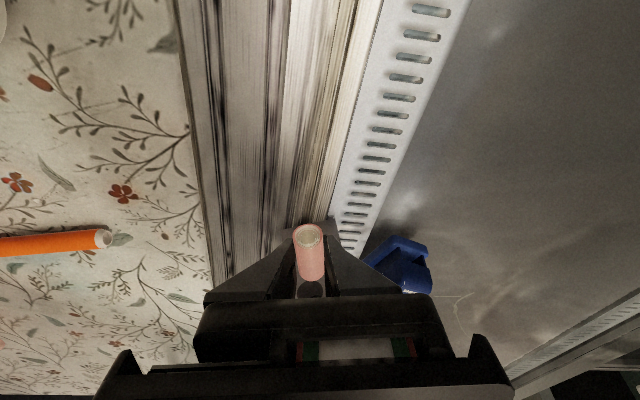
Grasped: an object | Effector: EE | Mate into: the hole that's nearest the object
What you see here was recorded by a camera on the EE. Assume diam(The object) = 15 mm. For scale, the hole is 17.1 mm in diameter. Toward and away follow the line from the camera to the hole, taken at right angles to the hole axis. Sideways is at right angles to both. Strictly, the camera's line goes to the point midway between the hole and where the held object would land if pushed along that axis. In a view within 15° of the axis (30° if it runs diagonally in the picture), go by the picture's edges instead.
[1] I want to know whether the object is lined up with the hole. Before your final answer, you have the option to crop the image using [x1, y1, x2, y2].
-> [260, 200, 390, 330]
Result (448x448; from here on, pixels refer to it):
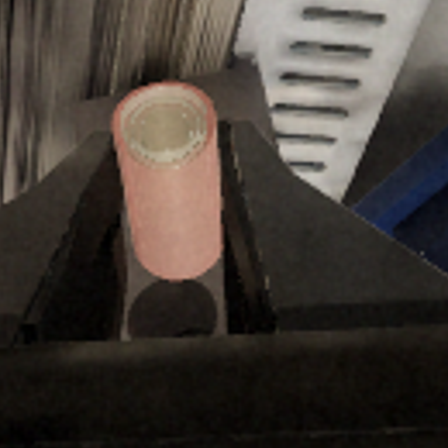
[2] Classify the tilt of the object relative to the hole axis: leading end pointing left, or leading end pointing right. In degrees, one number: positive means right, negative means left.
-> -6.1
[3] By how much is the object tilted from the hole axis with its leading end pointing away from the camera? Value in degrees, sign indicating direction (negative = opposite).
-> 7.1
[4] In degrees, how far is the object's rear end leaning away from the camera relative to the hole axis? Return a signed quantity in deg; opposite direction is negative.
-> -7.1
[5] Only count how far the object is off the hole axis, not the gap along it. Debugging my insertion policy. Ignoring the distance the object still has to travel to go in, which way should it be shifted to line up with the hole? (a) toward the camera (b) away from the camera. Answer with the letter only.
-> b
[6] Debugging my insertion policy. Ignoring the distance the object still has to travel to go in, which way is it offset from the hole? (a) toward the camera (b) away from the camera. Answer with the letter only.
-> a
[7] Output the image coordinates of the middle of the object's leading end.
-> [178, 238]
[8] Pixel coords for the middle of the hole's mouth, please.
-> [172, 317]
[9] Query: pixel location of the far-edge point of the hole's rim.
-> [157, 280]
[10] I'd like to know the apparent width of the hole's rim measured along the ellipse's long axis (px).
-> 93 px
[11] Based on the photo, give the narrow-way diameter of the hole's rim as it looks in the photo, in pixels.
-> 81 px
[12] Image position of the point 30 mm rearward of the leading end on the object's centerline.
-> [166, 141]
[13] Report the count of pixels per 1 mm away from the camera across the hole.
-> 4.8
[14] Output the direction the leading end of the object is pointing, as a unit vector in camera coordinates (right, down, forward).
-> [0.04, 0.63, 0.78]
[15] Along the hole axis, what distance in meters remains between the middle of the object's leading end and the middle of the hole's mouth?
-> 0.030 m
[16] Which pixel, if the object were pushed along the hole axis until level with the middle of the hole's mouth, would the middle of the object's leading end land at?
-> [211, 323]
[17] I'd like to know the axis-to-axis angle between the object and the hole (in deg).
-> 9.4°
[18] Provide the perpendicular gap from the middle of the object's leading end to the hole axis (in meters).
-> 0.008 m
